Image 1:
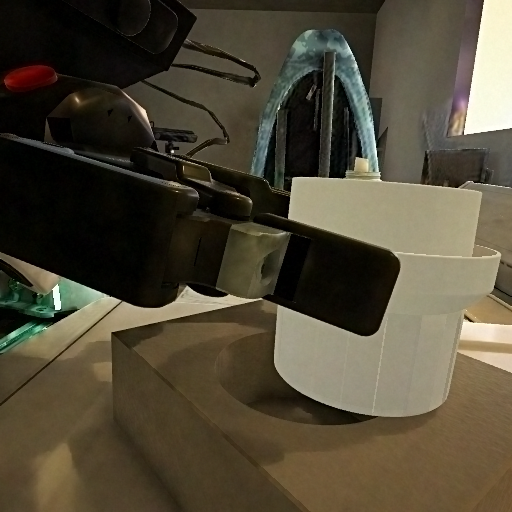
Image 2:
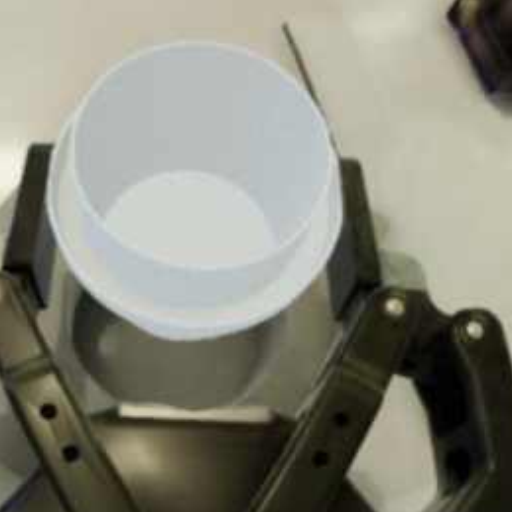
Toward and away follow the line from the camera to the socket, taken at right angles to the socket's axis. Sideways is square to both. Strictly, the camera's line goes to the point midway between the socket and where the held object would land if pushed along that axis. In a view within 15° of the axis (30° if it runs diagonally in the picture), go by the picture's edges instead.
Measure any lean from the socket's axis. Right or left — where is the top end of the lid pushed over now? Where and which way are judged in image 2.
It is pushed over to the left.

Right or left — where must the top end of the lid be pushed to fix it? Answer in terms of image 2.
It must be pushed to the right.

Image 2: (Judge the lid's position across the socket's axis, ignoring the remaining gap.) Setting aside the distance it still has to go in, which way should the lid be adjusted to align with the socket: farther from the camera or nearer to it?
Nearer

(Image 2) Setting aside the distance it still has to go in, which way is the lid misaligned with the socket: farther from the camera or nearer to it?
Farther
